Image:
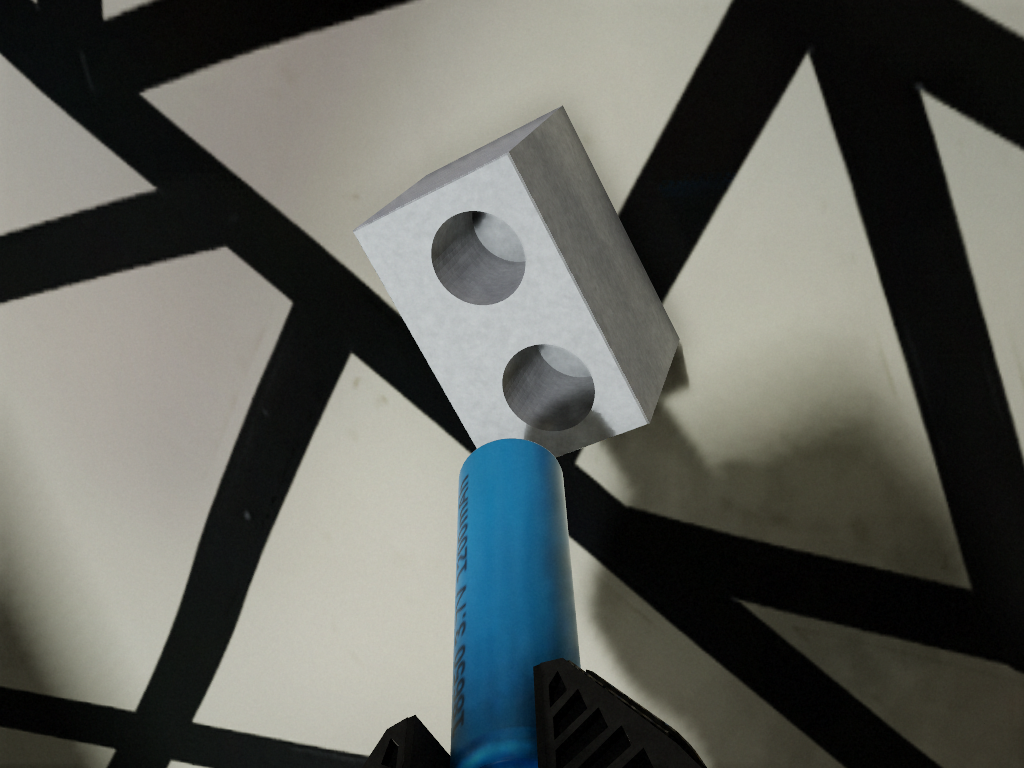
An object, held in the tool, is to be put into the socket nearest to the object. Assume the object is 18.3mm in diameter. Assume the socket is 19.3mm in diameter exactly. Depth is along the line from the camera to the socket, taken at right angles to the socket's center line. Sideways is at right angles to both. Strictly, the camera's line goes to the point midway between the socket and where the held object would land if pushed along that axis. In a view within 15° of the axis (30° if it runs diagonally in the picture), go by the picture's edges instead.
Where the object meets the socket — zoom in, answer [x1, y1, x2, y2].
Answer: [100, 158, 710, 768]
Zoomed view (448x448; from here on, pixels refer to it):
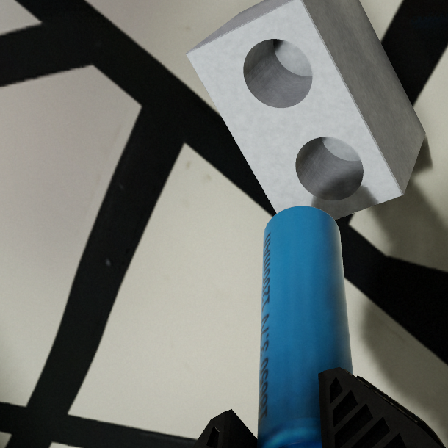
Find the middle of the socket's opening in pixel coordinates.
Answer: (329, 169)
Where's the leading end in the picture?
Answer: (301, 235)
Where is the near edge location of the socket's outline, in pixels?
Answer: (344, 141)
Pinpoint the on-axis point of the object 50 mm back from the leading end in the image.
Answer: (306, 399)
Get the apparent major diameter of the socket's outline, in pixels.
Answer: 70 px
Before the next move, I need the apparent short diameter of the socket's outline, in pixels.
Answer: 61 px
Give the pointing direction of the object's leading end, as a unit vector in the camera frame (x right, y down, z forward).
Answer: [-0.02, -0.55, 0.83]
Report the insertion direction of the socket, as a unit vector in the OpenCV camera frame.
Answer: [0.26, -0.41, 0.88]
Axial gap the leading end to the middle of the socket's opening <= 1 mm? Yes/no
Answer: No
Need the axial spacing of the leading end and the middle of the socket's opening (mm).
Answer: 35.5 mm
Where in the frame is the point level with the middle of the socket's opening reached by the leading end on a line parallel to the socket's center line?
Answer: (335, 173)
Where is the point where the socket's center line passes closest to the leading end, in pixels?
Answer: (294, 230)
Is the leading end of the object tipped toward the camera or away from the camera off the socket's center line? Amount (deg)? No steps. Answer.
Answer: Toward, 1 degree
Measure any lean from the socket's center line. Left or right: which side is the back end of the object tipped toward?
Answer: Right
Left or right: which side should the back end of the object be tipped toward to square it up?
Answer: Left
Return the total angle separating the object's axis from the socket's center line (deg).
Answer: 18 degrees
